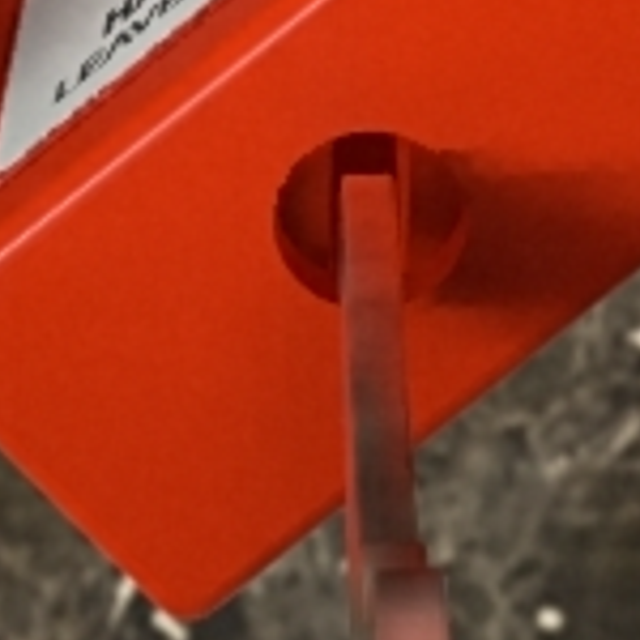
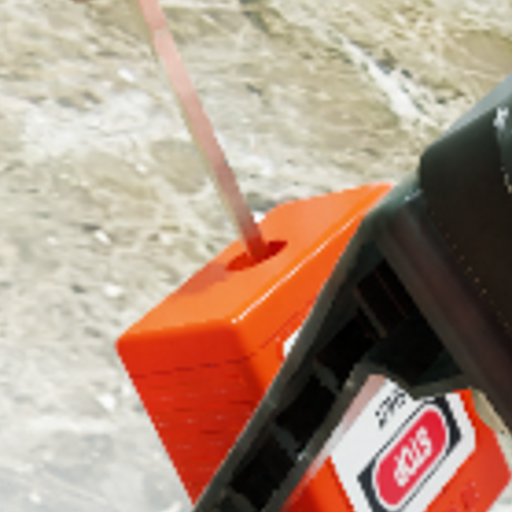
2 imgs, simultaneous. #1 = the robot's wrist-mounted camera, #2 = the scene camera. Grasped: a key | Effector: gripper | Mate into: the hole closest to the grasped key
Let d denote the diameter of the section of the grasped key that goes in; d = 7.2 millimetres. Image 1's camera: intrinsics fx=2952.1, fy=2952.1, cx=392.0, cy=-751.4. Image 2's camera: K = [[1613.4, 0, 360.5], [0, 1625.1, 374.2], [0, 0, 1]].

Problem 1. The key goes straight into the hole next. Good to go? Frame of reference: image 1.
Not yet. Tilt the key's tail end 2.1° towards the camera, pivoting on its leading end. Then slide it straight in.
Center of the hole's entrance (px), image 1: (370, 220)
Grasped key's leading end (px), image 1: (365, 215)
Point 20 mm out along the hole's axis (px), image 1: (384, 502)
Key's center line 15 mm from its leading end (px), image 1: (376, 429)
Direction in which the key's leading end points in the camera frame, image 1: [-0.04, -0.22, 0.97]
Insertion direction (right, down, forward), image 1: [-0.03, -0.19, 0.98]
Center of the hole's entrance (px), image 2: (256, 255)
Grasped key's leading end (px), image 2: (258, 254)
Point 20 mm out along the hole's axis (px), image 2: (188, 106)
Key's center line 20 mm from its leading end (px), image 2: (188, 104)
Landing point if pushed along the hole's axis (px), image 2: (258, 255)
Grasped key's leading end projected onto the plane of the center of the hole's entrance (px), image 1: (365, 214)
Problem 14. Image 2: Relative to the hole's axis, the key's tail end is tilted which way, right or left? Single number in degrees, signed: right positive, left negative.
-0.5
